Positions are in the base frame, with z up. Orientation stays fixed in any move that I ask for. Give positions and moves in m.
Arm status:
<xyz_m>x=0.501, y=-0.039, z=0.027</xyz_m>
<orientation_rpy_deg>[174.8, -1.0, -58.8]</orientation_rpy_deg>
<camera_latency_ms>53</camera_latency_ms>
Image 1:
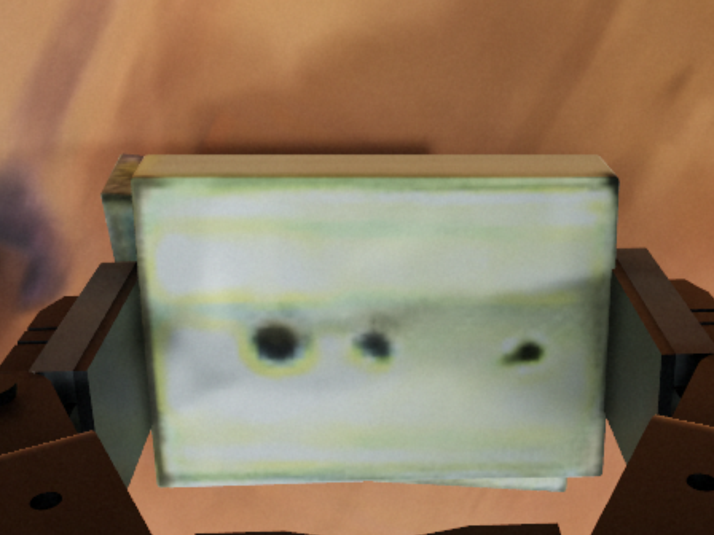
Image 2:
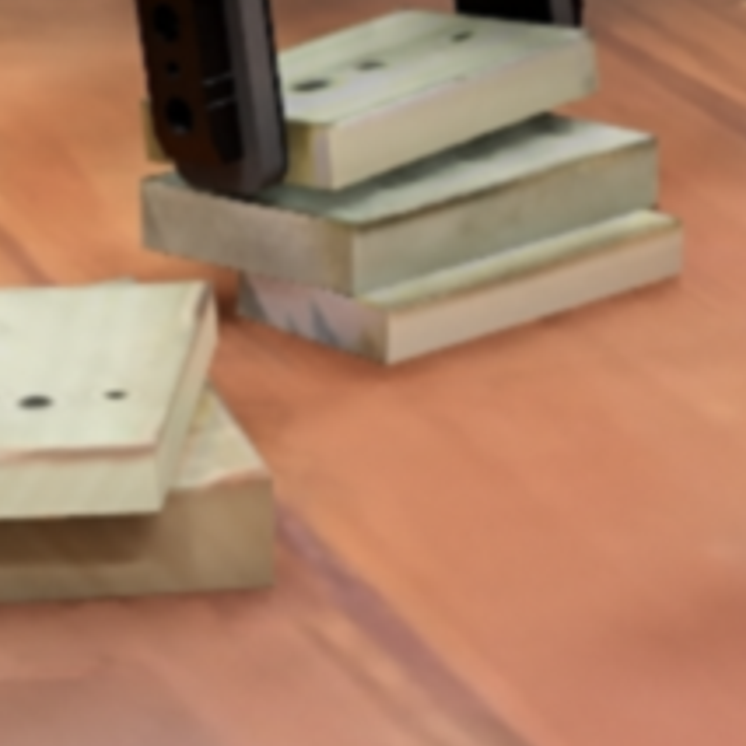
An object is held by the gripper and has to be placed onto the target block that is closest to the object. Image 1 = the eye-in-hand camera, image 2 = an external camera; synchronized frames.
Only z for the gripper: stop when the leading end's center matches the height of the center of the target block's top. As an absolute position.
x=0.501, y=-0.039, z=0.024

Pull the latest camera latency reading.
53 ms
